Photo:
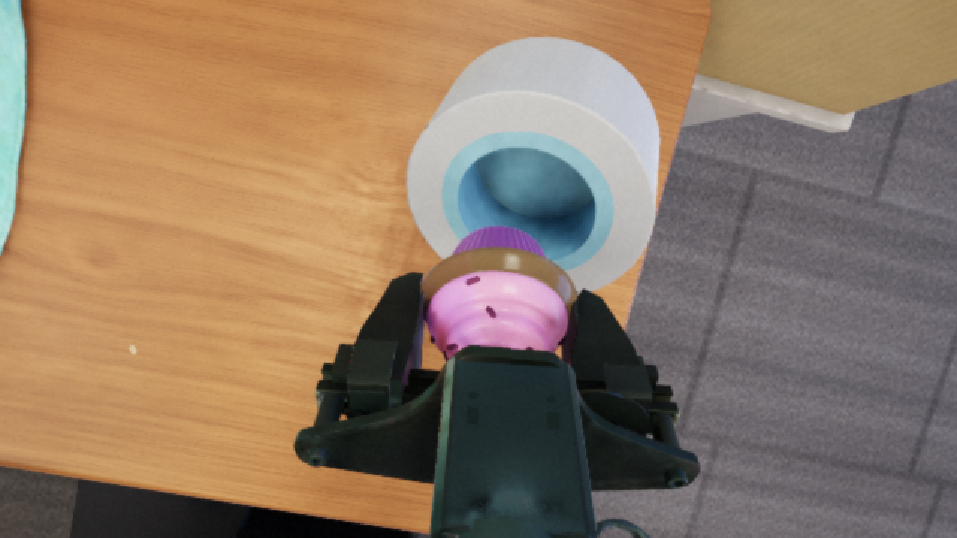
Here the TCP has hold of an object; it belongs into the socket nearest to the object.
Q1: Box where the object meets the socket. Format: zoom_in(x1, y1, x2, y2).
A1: zoom_in(360, 60, 640, 340)
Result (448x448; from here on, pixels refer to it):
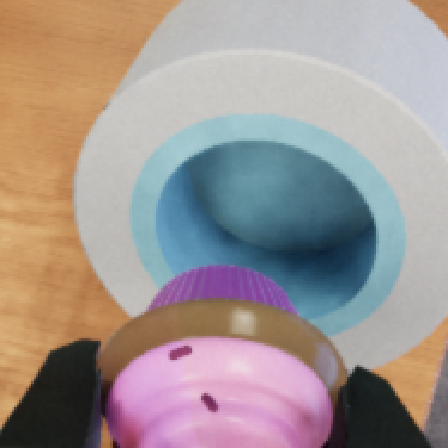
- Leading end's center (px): [222, 312]
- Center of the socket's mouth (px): [263, 239]
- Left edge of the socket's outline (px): [156, 203]
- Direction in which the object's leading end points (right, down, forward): [0.04, -0.72, 0.70]
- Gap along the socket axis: 23.0 mm
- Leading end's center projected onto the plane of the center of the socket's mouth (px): [243, 250]

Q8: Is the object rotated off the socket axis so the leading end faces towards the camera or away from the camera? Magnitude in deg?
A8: Towards, 1°

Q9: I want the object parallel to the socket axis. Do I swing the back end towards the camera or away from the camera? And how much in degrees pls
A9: Towards, 1°

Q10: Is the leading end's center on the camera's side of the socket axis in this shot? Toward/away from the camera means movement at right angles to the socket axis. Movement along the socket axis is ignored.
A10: No

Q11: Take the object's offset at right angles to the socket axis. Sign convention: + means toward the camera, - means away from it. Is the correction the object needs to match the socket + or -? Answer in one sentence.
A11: The correction is +.

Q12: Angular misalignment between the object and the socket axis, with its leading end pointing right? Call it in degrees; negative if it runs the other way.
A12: -12

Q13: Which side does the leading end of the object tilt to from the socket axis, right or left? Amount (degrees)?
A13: Left, 12°

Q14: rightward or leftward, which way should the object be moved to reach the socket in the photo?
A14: rightward
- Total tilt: 12°
